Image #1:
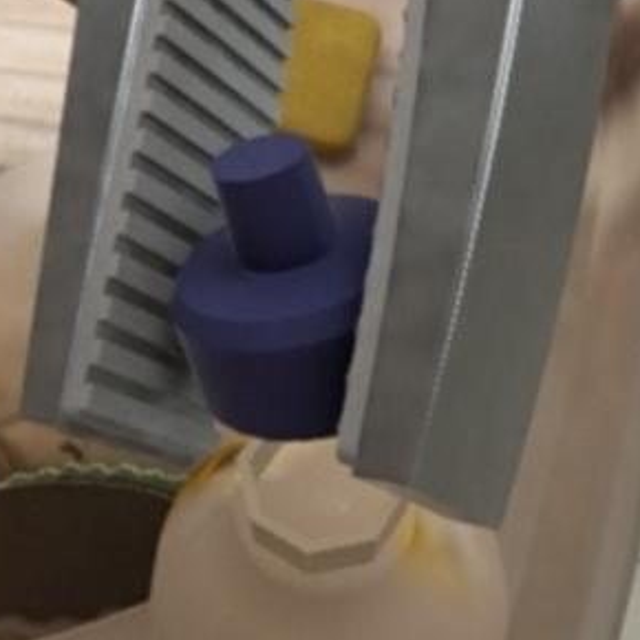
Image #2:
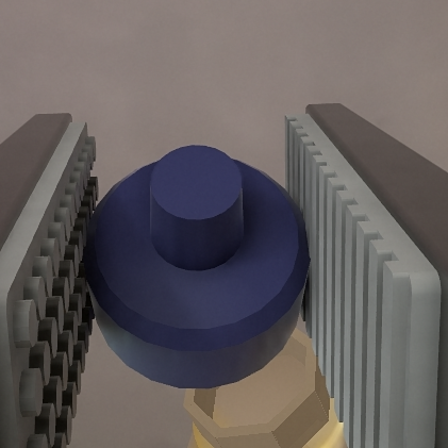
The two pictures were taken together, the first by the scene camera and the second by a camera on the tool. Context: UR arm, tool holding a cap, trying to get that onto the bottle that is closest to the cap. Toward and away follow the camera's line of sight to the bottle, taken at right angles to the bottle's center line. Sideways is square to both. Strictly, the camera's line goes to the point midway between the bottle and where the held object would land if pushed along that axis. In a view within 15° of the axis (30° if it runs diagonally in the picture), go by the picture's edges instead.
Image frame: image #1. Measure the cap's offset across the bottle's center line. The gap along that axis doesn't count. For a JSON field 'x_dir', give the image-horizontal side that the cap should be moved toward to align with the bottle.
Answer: left
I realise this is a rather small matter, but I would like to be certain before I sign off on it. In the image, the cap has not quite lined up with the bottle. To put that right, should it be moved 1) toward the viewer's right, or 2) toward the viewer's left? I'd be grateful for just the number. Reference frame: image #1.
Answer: 2
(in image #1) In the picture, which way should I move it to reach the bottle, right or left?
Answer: left
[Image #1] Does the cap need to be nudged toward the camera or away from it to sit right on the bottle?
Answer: Toward it
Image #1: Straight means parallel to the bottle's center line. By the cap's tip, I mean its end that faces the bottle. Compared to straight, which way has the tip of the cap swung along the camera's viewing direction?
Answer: Toward the camera
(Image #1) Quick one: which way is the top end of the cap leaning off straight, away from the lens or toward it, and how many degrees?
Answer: Away from the lens, 24°
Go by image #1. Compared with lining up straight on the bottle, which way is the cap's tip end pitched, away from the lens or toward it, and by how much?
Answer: Toward the lens, 24°
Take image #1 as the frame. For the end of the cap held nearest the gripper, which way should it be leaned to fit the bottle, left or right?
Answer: right
